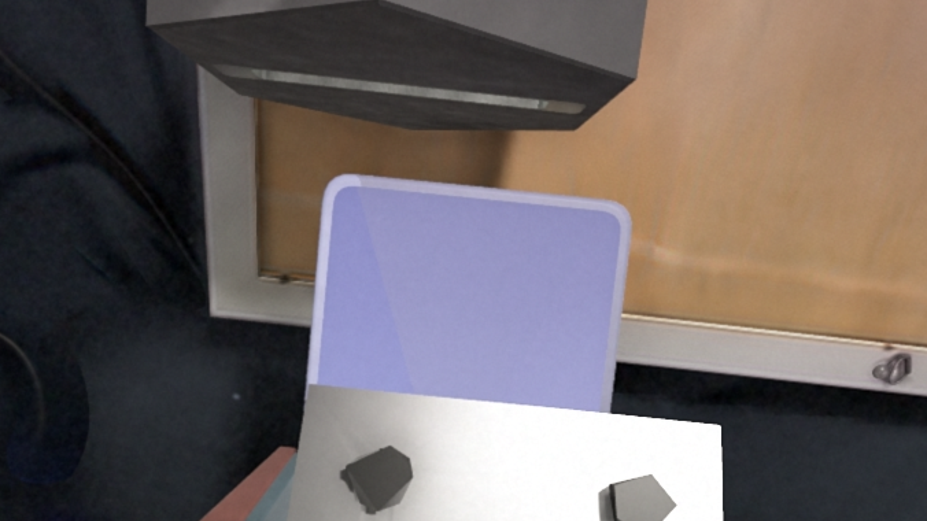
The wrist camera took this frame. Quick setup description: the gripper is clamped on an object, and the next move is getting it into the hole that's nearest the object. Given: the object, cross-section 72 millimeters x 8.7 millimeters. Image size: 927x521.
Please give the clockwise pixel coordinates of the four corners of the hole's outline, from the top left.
[249, 68], [549, 101], [543, 109], [260, 78]

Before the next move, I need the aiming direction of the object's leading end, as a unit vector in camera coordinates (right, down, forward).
[0.10, -0.99, -0.07]

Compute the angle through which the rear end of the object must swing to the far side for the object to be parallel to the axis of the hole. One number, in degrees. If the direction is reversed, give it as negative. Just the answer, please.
3

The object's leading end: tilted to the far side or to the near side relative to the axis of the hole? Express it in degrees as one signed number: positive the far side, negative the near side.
3

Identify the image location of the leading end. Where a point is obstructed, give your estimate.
[479, 188]

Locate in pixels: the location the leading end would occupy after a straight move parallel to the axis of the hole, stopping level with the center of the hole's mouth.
[490, 88]

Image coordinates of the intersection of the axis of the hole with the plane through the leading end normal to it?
[392, 183]

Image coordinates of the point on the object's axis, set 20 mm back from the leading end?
[470, 273]

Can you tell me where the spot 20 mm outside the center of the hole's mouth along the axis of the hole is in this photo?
[393, 171]

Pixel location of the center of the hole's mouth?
[401, 89]

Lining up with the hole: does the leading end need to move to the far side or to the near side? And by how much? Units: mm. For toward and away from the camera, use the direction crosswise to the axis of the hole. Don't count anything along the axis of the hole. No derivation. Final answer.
11.7 mm to the far side

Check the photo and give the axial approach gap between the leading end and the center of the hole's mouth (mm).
22.9

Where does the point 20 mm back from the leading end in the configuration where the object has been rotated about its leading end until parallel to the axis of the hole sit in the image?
[469, 273]

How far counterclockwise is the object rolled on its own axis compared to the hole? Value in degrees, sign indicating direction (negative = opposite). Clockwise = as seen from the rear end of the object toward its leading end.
1
